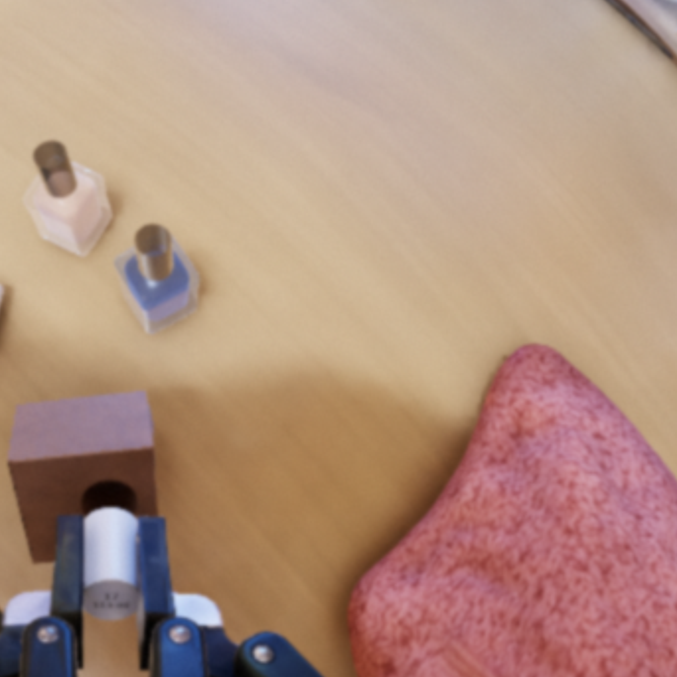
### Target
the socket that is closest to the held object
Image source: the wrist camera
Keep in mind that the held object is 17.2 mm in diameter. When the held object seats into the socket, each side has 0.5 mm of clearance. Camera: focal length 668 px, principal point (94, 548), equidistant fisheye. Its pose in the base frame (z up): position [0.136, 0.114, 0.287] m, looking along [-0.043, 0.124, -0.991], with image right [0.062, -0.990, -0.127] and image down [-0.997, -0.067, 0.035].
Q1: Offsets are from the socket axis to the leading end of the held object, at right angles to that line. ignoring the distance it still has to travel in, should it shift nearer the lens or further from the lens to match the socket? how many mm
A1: further from the lens, 6.0 mm

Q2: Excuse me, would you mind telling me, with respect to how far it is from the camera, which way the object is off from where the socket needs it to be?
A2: Too near the camera
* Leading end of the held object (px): (110, 529)
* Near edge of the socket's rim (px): (108, 480)
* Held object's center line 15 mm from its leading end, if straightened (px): (111, 566)
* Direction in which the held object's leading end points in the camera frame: [0.01, -0.70, 0.71]

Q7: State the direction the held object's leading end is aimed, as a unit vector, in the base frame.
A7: [0.67, 0.13, -0.73]
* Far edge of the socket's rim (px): (110, 524)

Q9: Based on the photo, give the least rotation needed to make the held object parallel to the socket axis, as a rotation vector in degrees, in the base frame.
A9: [1, 1, 1]
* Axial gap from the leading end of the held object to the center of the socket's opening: 19.3 mm
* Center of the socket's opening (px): (109, 502)
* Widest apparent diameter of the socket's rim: 57 px
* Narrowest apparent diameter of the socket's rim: 44 px
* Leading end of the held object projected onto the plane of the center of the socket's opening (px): (108, 488)
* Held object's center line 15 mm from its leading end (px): (110, 567)
